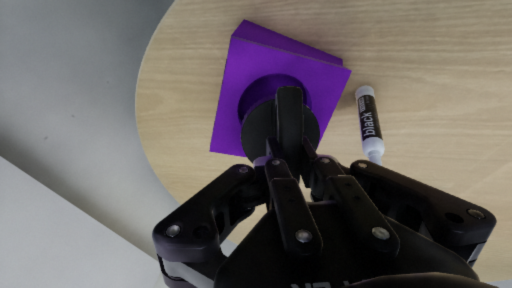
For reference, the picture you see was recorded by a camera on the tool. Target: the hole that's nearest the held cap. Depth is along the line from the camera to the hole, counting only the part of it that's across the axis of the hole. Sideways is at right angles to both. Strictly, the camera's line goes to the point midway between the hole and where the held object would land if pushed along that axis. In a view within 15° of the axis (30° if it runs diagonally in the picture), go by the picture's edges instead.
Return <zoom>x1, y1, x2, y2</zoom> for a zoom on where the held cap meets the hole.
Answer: <zoom>190, 50, 370, 230</zoom>
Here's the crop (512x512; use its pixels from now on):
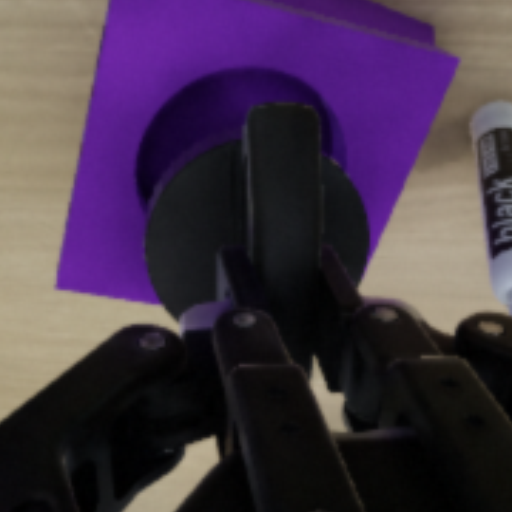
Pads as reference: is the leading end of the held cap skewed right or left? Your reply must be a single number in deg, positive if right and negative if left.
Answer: 0.5
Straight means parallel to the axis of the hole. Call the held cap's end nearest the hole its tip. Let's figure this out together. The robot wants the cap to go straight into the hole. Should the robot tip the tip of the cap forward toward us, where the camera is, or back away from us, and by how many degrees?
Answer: Forward toward us, 11.5 degrees.
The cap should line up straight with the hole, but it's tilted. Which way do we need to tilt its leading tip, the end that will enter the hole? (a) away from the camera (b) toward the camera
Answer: b
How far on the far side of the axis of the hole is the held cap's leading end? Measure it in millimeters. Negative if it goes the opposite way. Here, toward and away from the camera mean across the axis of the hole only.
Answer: 14
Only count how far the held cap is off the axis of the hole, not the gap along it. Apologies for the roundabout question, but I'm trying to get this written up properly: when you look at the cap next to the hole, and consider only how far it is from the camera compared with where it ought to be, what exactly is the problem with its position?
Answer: It's too far from the camera
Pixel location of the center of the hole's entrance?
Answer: x=242, y=174
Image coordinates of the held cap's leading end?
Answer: x=248, y=231
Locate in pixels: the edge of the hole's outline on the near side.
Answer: x=200, y=77
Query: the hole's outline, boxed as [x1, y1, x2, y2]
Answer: [135, 66, 346, 266]
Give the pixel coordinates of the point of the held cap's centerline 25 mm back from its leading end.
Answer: x=260, y=254
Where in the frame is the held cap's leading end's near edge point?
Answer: x=206, y=135
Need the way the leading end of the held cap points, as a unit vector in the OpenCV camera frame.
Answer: [-0.05, -0.33, 0.94]
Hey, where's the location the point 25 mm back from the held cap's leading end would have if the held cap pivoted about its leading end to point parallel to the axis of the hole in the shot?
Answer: x=264, y=269
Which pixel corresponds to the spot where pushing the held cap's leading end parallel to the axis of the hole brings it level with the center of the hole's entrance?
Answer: x=242, y=214
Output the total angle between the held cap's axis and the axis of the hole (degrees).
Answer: 11.6
